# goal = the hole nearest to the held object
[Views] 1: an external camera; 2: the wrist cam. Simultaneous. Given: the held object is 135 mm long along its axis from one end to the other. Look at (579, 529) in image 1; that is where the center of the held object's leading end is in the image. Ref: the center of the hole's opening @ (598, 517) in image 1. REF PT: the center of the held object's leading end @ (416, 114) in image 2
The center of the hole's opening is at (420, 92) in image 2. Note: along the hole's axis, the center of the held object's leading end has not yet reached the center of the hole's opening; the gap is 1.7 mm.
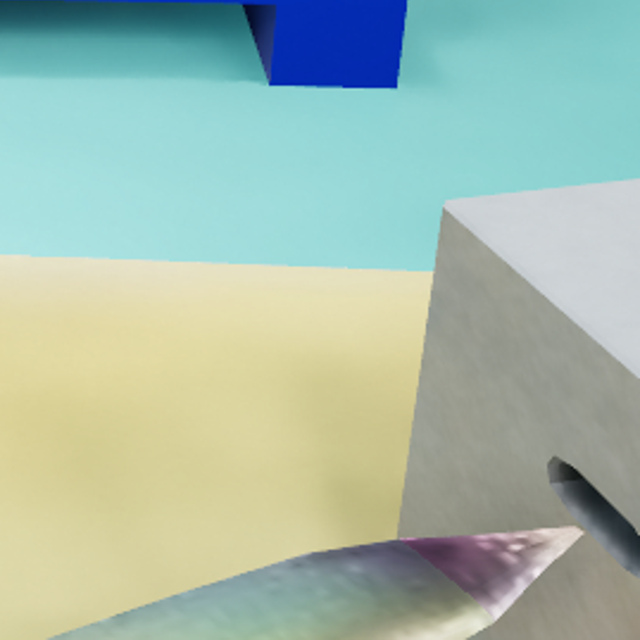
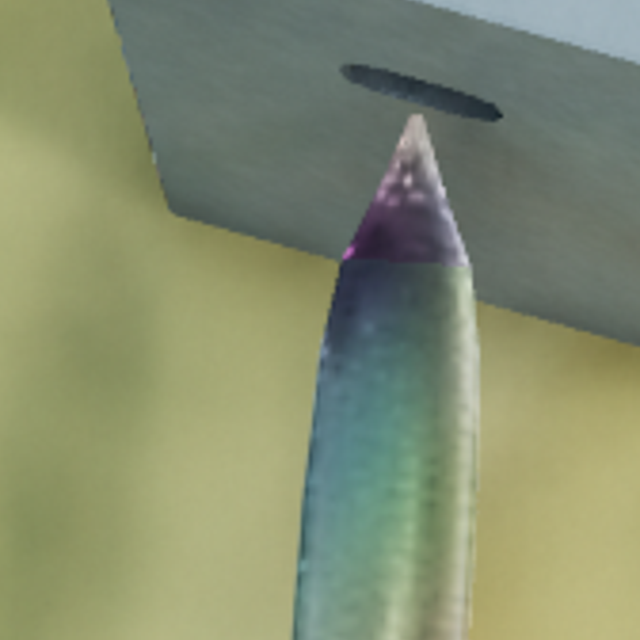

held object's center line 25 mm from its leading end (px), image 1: (345, 613)
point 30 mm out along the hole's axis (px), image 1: (271, 562)
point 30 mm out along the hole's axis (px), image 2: (322, 384)
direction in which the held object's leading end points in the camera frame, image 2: [0.05, -0.97, 0.24]
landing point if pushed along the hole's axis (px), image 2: (422, 98)
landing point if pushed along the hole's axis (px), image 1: (597, 527)
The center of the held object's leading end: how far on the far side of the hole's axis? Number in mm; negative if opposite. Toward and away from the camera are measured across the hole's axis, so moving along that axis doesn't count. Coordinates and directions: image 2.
1
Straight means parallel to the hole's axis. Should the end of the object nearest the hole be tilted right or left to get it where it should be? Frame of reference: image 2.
right
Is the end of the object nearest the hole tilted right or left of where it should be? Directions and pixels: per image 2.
left
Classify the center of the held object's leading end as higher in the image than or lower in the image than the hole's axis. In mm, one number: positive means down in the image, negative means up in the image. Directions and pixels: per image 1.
1
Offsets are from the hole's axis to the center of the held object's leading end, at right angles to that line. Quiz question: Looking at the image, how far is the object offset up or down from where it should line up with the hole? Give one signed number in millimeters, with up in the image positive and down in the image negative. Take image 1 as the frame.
-1 mm
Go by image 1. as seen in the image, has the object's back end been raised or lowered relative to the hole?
it's been lowered.
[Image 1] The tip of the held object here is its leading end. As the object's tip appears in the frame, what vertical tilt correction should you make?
Tip tilted down
